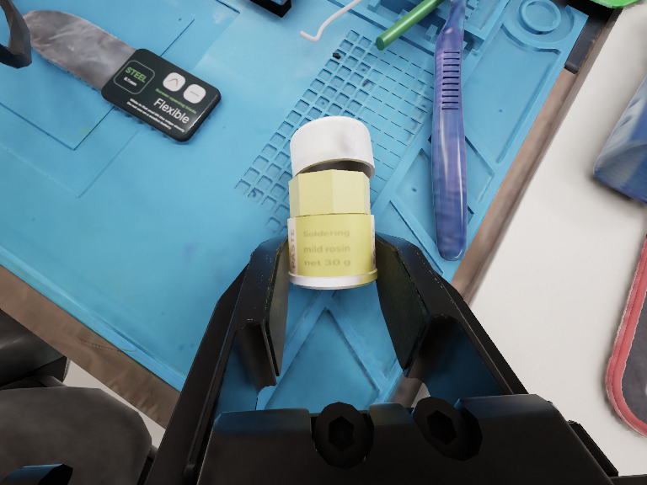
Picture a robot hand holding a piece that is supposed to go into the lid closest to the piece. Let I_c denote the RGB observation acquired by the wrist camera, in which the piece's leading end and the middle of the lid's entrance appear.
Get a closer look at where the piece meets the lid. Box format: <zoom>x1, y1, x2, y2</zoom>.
<zoom>170, 60, 440, 330</zoom>
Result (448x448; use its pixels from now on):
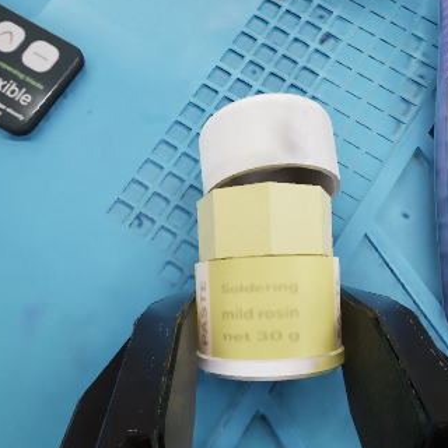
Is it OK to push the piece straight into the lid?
No. Swing the piece's rear end 5 degrees right and 11 degrees towards the camera, pivoting on its leading end. Move the piece 2.0 mm right and 9.9 mm away from the camera. Then slide it straight in.
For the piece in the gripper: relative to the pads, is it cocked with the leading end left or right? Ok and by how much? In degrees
1 degree left
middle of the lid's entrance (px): [272, 198]
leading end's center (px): [264, 199]
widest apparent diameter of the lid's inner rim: 127 px
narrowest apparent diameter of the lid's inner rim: 52 px
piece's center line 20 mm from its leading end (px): [267, 286]
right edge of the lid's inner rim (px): [335, 189]
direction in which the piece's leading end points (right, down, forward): [-0.04, -1.00, -0.04]
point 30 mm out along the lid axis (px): [286, 313]
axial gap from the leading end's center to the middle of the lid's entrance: 4.4 mm
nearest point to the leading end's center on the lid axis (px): [274, 214]
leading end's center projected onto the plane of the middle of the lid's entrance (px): [262, 181]
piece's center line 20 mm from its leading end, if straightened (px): [274, 284]
